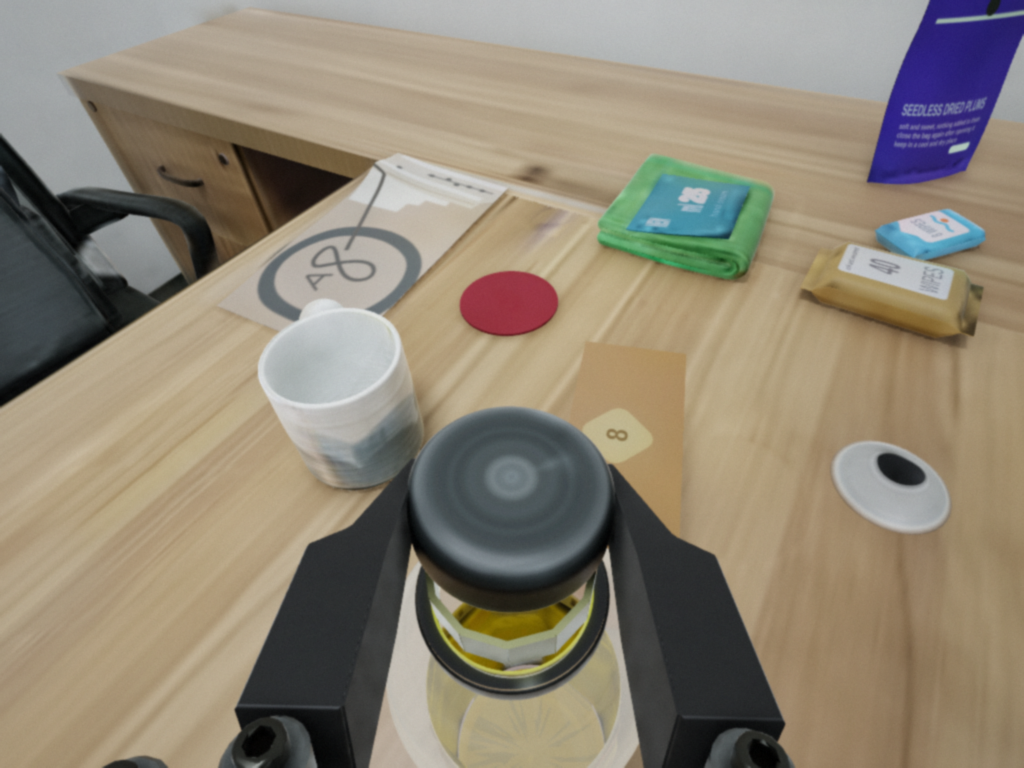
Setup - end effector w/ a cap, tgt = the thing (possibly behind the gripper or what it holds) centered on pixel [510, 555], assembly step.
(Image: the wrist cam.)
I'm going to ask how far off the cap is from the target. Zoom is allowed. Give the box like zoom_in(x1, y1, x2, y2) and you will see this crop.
zoom_in(290, 328, 730, 768)
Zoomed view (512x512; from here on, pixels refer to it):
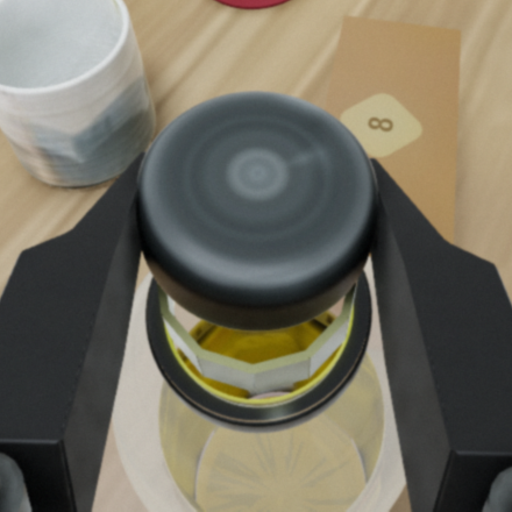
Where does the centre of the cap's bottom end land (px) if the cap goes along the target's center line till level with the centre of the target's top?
(256, 225)
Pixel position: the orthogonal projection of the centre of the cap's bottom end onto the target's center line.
(255, 256)
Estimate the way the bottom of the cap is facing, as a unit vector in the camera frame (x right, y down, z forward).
[-0.02, 0.69, 0.72]
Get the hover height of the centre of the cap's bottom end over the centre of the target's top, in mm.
3 mm
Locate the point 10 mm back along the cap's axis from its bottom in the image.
(257, 185)
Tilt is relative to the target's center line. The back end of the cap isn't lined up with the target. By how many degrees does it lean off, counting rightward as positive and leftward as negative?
+4°
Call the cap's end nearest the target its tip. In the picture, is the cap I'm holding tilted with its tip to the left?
Yes
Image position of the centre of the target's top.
(256, 265)
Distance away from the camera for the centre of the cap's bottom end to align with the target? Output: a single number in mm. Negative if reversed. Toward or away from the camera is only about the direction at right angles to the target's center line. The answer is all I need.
-8
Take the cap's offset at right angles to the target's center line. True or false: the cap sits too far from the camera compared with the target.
True
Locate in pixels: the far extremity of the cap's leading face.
(246, 125)
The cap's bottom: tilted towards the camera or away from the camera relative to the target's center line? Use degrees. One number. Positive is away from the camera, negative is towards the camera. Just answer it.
-1
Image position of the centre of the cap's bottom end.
(256, 216)
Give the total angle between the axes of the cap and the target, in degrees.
4°
